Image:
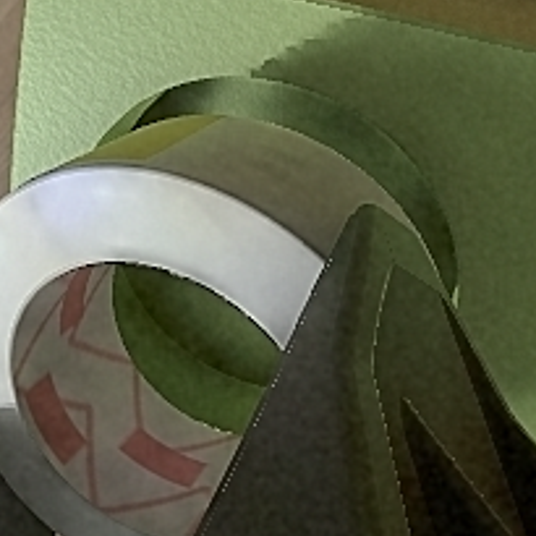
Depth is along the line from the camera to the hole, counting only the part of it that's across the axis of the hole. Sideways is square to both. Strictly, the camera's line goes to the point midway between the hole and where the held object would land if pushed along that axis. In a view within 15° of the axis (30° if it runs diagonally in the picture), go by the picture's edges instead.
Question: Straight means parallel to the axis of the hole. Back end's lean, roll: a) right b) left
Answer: b
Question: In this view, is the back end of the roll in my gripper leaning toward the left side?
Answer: Yes
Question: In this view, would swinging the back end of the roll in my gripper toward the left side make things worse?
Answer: Yes
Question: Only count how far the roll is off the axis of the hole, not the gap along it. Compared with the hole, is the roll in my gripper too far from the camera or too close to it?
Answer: It's too far from the camera.
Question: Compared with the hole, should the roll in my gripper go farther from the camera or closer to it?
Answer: It should go closer to the camera.
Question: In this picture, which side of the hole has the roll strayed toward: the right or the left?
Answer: It has strayed toward the right.
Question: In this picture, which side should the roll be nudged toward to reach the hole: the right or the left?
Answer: It should be nudged toward the left.
